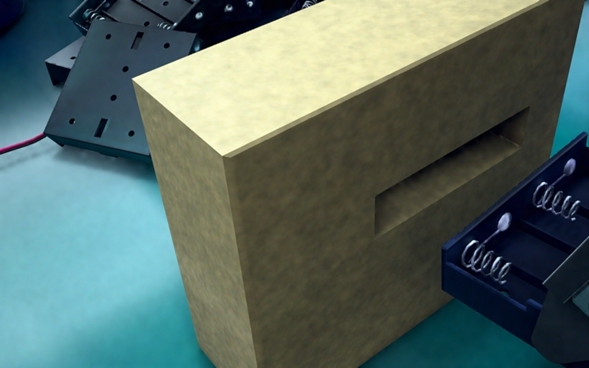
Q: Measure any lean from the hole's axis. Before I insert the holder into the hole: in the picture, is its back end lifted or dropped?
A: Lifted
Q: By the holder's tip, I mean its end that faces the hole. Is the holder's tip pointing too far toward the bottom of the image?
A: Yes
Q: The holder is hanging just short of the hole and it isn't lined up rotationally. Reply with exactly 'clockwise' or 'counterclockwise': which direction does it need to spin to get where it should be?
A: clockwise
